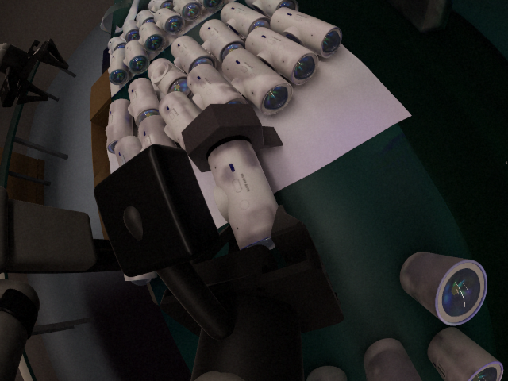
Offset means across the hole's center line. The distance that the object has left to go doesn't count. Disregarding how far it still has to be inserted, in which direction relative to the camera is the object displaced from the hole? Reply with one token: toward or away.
away
